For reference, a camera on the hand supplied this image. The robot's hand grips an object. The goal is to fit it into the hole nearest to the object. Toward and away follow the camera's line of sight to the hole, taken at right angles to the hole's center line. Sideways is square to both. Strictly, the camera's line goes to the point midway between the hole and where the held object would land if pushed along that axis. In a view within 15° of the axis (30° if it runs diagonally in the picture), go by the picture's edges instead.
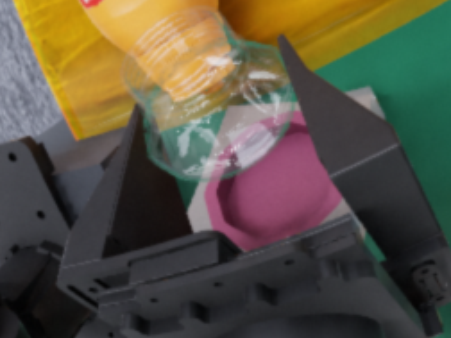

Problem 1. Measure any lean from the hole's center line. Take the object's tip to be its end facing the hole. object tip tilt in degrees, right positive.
-3

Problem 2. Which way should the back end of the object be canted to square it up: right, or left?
It should be canted left.

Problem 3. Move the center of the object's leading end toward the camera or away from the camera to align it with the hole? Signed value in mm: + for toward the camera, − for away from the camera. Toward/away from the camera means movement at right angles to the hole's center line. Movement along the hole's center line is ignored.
-14.3

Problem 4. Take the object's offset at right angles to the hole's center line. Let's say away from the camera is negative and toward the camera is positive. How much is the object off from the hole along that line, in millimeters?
+14.3 mm
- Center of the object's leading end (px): (226, 117)
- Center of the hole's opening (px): (273, 177)
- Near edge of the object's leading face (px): (267, 157)
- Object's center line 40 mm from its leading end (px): (173, 51)
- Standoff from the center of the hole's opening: 65.1 mm
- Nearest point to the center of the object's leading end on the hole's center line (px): (203, 108)
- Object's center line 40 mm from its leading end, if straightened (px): (167, 55)
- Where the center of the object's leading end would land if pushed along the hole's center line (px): (295, 186)
